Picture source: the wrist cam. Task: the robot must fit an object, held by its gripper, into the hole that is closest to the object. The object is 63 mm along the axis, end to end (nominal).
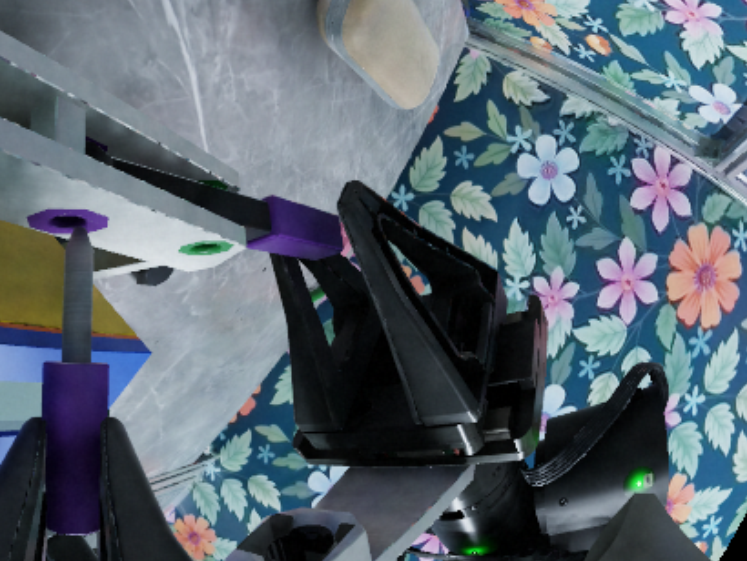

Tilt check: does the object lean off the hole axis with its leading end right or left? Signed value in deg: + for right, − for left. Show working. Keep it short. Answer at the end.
Leading end at [80, 227]
50 mm back along its center line: [74, 466]
If it were straight, that would be at [80, 470]
The difference has a component of 6.6 px left
At about 5.09 px/mm, that's 6.6 / 5.09 = 1.3 mm
Its tail end leans asin(1.3 / 50) = 1° that way, so its leading end points right
Final answer: 1

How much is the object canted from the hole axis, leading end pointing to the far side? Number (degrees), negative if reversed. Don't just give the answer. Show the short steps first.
Leading end at [80, 227]
50 mm back along its center line: [74, 466]
If it were straight, that would be at [80, 470]
The difference has a component of 3.0 px to the far side
At about 0.83 px/mm, that's 3.0 / 0.83 = 3.6 mm
Its tail end leans asin(3.6 / 50) = 4° that way, so its leading end points to the near side
Final answer: -4
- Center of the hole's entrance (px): [67, 222]
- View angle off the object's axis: 76 deg
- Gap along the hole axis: 1.1 mm
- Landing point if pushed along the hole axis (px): [80, 222]
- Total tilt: 4 deg
